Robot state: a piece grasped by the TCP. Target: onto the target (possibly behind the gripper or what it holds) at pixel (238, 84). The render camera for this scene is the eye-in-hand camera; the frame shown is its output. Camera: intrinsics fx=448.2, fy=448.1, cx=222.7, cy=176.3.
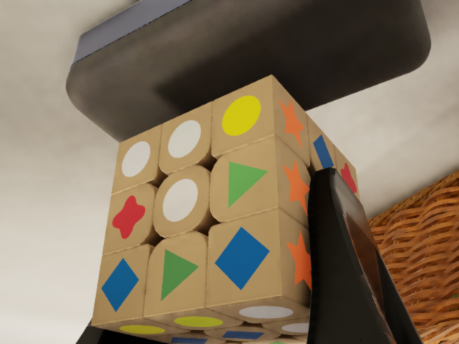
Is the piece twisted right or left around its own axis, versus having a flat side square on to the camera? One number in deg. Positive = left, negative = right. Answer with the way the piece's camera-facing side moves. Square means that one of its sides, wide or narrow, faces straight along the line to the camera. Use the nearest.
34
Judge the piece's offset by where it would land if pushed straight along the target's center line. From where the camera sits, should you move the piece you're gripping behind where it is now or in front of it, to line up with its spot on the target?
In front
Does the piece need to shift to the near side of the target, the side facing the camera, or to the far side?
near
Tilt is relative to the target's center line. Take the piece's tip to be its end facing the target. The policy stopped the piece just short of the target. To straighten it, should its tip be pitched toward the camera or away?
Its tip should be pitched away from the camera.
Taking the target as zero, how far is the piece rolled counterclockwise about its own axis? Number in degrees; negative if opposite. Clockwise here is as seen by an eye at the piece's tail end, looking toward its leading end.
5
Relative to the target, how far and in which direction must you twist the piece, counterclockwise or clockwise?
Twist it 5° clockwise.
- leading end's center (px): [241, 155]
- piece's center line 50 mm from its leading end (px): [240, 312]
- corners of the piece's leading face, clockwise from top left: [118, 142], [272, 72], [356, 168], [222, 207]
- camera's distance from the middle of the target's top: 14.8 cm
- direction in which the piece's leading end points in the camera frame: [0.02, -0.87, 0.49]
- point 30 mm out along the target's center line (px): [242, 161]
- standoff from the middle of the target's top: 18.9 mm
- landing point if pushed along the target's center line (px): [239, 110]
